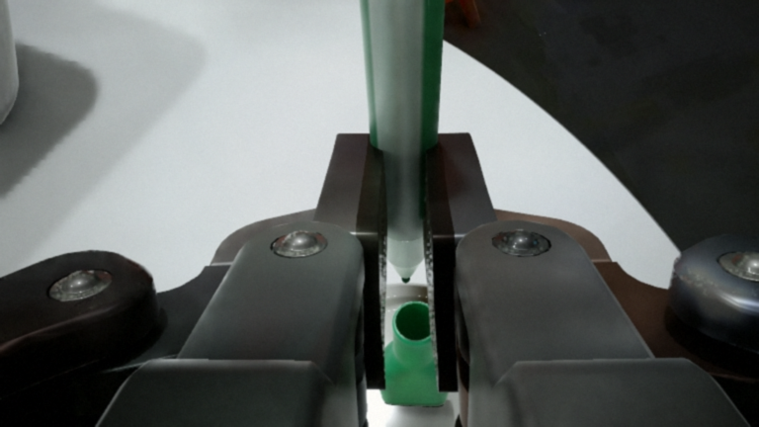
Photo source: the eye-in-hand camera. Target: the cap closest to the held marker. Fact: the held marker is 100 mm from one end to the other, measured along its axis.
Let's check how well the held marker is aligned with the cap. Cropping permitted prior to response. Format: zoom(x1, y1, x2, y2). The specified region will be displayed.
zoom(320, 180, 530, 390)
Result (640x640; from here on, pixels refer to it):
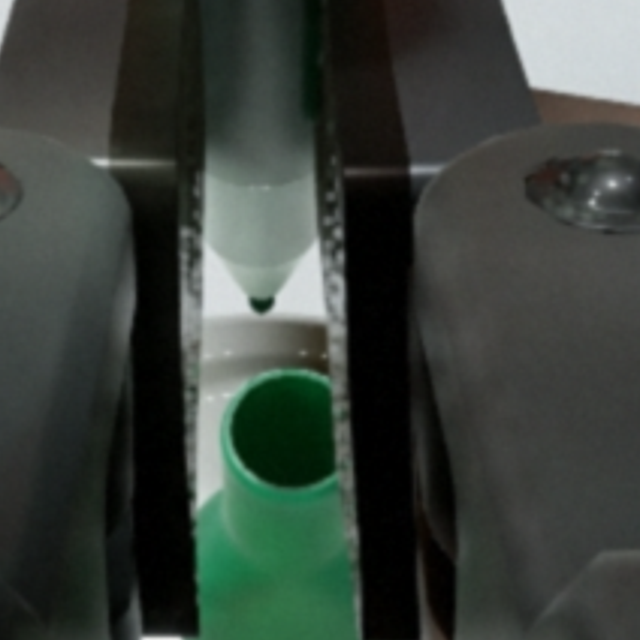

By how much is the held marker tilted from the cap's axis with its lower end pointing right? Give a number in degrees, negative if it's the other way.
0.3

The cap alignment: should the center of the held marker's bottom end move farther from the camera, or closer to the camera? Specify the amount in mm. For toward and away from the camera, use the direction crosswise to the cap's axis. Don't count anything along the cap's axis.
2.1 mm closer

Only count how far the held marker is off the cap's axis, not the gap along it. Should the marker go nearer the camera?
Yes

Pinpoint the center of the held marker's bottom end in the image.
(261, 315)

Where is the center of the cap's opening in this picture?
(291, 430)

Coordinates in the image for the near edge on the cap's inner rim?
(291, 488)

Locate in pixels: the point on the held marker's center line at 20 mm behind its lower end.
(259, 160)

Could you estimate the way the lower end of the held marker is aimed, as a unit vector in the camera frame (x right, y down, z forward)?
[0.04, 0.57, 0.82]

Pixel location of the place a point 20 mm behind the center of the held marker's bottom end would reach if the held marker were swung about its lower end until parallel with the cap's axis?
(260, 157)

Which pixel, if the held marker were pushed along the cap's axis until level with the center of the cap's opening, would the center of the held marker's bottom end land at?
(261, 405)

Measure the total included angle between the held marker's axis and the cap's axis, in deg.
0.7
